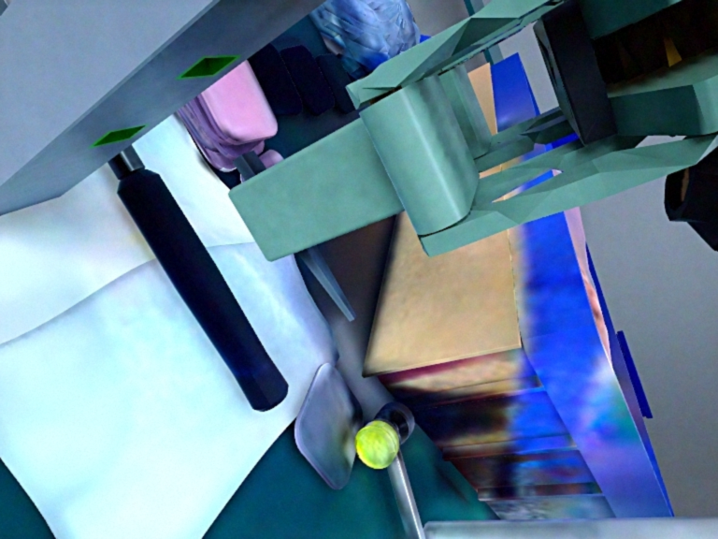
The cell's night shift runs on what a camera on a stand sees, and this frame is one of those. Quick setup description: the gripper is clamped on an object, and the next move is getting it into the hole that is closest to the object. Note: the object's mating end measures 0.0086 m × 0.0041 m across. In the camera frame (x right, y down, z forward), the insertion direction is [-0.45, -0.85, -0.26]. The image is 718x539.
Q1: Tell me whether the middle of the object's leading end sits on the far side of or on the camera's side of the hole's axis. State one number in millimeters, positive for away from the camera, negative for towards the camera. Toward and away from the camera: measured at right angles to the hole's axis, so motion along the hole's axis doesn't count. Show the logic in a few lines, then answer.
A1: Leading end at [243, 155], hole at [209, 67]
Gap along the axis ≈ 24.5 mm
Pushed straight in, it lands at [198, 75]
Its miss has a component of 3.0 px away from the camera
Scale that way ≈ 1.03 px/mm
Offset = 3.0 / 1.03 = 2.9 mm
Final answer: 2.9
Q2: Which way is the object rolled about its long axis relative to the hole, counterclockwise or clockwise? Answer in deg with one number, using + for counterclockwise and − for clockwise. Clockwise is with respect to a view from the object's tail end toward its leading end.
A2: -7
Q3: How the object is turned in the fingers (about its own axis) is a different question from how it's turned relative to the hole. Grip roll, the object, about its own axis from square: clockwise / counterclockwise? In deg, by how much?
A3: 6° clockwise
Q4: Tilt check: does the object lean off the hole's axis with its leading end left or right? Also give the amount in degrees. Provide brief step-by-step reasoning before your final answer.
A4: Leading end at [243, 155]
50 mm back along its center line: [334, 290]
If it were straight, that would be at [322, 296]
The difference has a component of 13.8 px right
At about 3.08 px/mm, that's 13.8 / 3.08 = 4.5 mm
Its tail end leans asin(4.5 / 50) = 5° that way, so its leading end points left
Final answer: 5° left
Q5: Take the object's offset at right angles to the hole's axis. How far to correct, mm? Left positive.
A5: -3.9 mm
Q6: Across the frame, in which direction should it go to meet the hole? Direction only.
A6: right
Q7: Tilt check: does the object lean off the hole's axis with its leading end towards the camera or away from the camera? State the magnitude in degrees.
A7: 2° away
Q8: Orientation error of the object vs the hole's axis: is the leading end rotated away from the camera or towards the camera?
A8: away
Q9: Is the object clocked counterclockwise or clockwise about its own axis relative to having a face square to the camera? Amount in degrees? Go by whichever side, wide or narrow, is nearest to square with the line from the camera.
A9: 28° counterclockwise
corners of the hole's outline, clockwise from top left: [180, 77], [204, 58], [236, 57], [213, 74]
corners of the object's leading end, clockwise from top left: [231, 161], [241, 154], [253, 150], [244, 156]
